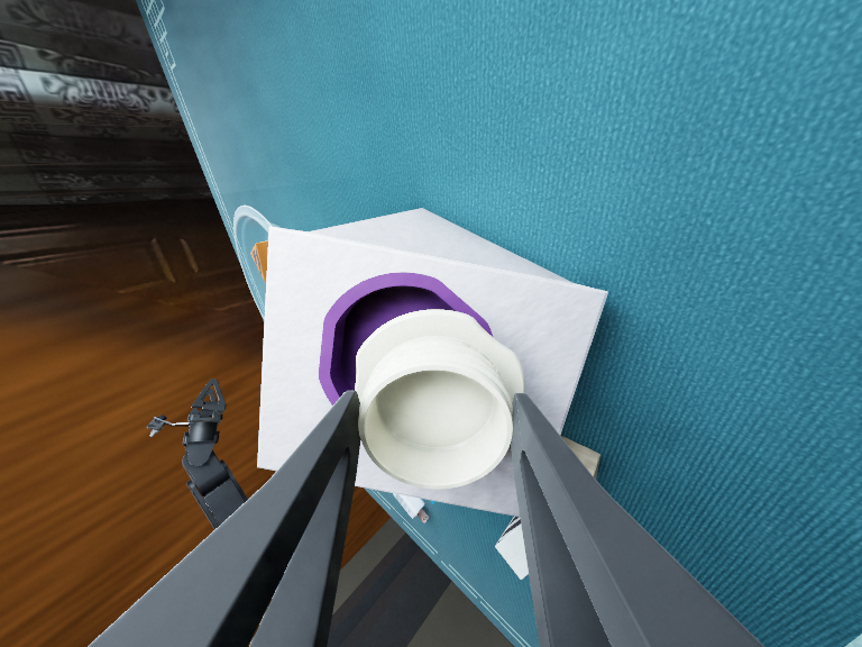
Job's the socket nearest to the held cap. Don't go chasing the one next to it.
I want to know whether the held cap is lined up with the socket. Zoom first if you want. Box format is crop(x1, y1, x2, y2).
crop(240, 220, 590, 570)
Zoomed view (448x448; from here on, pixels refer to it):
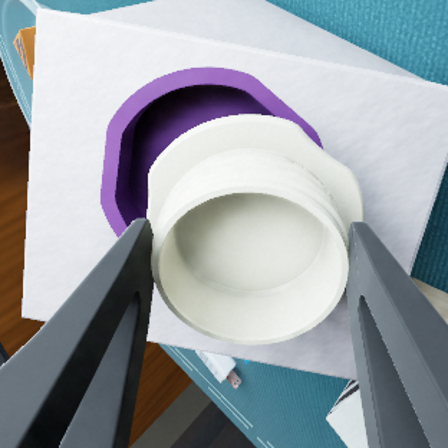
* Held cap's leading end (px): [250, 218]
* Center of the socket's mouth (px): [211, 184]
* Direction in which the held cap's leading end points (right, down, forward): [0.03, -0.35, 0.94]
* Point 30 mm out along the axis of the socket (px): [195, 229]
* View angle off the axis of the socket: 22.9 degrees
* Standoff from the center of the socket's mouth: 16.0 mm
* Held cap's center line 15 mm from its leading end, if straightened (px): [249, 245]
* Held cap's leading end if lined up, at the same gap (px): [203, 205]
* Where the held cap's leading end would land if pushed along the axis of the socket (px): [251, 195]
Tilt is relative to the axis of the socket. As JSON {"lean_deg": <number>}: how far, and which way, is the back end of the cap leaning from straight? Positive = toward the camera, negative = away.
{"lean_deg": -6.7}
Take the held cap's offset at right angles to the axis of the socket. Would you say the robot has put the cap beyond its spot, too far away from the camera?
Yes
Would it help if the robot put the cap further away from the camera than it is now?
No
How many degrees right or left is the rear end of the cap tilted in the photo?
2.0° right.
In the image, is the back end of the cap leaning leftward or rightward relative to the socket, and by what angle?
Rightward, 2.0°
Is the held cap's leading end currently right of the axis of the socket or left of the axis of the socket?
Right
